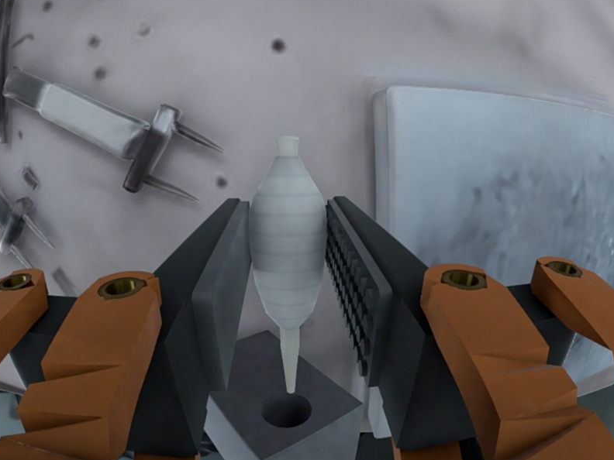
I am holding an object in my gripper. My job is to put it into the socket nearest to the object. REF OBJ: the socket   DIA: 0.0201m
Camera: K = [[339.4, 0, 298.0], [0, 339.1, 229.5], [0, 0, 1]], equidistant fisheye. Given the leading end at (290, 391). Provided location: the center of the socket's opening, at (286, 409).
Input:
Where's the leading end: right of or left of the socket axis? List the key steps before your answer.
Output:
Leading end at (290, 391), socket at (286, 409)
Gap along the axis ≈ 10.3 mm
Pushed straight in, it lands at (291, 409)
Its miss has a component of 5.0 px right
Scale that way ≈ 2.57 px/mm
Offset = 5.0 / 2.57 = 1.9 mm
=> right
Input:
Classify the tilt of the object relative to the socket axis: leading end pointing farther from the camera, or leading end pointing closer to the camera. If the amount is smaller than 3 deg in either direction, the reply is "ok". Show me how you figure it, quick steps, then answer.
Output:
If it were straight, the object would be seen about 47° from end-on
It's seen about 53° from end-on
Its tail end leans 53 - 47 = 6° farther from the camera, so its leading end points closer to the camera
=> closer
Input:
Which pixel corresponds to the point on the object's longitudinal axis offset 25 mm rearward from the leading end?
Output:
(289, 333)
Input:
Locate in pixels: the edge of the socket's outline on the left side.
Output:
(260, 409)
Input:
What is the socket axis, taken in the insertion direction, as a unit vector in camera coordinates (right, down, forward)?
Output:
[0.00, 0.96, 0.27]
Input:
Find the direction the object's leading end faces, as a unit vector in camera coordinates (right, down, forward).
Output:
[0.01, 0.99, 0.17]
